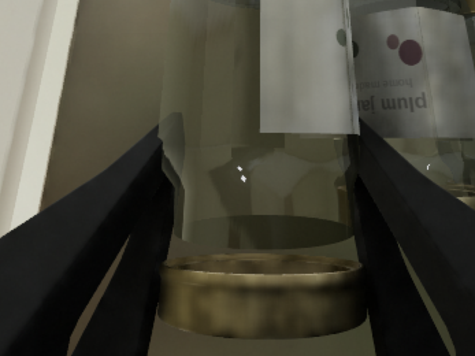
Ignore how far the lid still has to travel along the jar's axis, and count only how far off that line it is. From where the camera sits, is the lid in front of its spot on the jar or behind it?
behind

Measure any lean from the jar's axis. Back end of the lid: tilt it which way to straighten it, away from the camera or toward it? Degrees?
Away from the camera, 8°

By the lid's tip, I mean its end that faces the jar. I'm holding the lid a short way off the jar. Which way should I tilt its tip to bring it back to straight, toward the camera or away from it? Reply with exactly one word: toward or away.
toward
